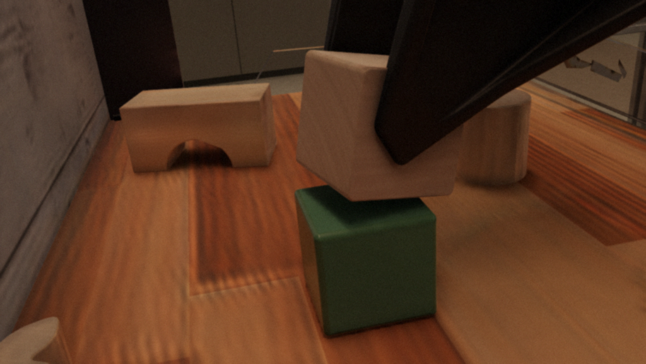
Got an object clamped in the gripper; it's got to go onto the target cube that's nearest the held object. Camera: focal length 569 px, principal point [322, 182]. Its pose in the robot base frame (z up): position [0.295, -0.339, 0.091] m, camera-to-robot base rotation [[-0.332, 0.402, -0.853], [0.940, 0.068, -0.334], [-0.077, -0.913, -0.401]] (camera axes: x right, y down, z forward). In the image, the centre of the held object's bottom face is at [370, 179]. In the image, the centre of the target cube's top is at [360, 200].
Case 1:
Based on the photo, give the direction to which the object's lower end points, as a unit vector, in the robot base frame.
[0.16, -0.14, -0.98]

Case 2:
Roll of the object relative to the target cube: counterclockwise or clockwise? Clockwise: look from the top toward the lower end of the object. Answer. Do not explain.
Counterclockwise

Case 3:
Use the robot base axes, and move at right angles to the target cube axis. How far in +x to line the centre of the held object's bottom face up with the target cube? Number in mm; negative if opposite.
5

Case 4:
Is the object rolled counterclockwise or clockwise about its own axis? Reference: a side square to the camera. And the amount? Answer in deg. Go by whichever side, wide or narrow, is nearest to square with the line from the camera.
33 degrees counterclockwise

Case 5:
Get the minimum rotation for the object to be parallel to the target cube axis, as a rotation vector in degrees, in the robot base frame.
[8, 9, 0]

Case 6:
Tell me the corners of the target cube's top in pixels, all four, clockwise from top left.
[292, 188], [398, 171], [439, 215], [313, 237]

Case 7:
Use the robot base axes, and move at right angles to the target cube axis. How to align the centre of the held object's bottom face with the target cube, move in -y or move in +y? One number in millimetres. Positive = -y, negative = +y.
1

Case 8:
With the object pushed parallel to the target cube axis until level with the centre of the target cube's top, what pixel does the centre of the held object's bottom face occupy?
[371, 193]

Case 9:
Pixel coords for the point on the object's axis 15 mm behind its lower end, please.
[378, 121]

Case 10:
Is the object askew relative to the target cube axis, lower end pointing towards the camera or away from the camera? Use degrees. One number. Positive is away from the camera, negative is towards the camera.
-7

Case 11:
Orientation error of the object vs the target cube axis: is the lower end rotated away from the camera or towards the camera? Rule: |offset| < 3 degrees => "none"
Towards

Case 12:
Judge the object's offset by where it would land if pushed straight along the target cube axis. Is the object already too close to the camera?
No

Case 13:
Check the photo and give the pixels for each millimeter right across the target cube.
4.0

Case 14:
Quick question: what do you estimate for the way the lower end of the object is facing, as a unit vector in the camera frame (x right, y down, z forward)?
[-0.11, 0.95, 0.30]

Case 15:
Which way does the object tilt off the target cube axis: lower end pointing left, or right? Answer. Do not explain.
Left

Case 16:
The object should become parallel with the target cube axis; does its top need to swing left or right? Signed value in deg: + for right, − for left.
-10

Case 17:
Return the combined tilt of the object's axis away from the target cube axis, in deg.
12
